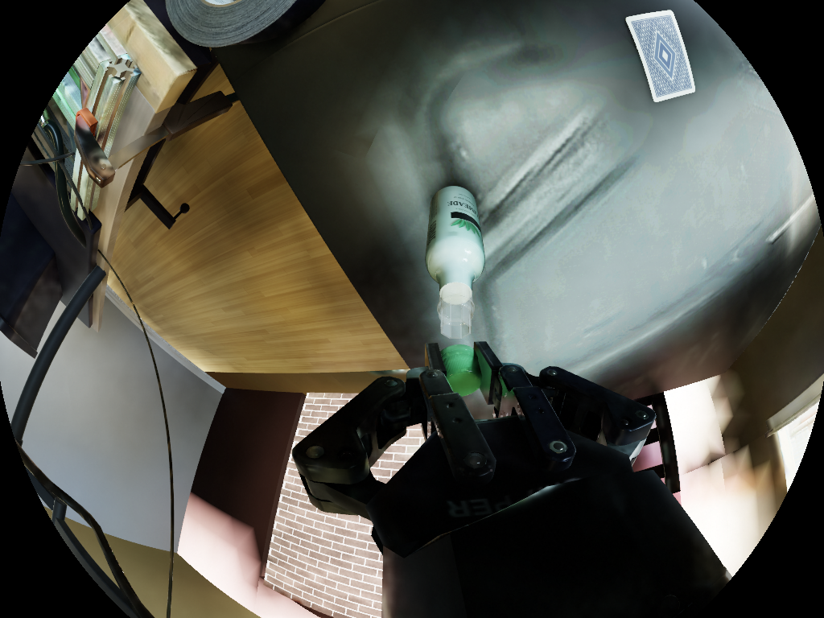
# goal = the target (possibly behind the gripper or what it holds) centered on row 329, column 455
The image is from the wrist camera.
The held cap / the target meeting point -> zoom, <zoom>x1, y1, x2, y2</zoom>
<zoom>410, 320, 520, 430</zoom>
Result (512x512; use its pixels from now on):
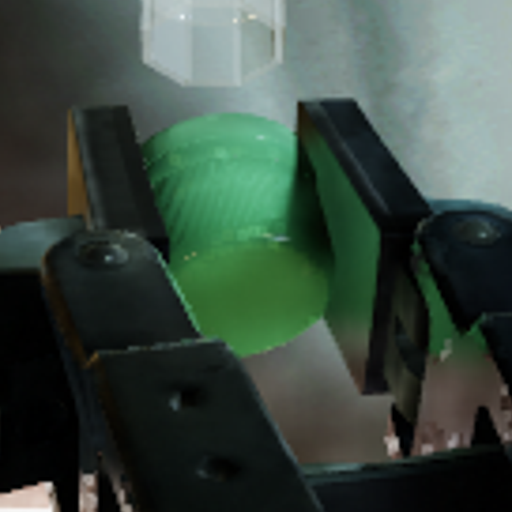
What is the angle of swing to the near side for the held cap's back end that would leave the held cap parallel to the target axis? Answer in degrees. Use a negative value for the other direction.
-10
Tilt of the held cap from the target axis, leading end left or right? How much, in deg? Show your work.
Leading end at x=212, y=180
10 mm back along its center line: x=226, y=241
If it were straight, that would be at x=211, y=250
The difference has a component of 14.3 px right
At about 8.19 px/mm, that's 14.3 / 8.19 = 1.7 mm
Its back end leans asin(1.7 / 10) = 10° that way, so its leading end points left
Answer: left, 10°
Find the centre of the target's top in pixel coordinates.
x=212, y=45
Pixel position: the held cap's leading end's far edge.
x=214, y=241
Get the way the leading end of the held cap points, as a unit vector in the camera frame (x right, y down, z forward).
[-0.06, -0.62, 0.78]
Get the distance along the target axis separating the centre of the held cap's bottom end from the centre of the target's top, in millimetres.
21.5 mm
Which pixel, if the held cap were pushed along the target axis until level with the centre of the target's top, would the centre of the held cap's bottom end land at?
x=213, y=43
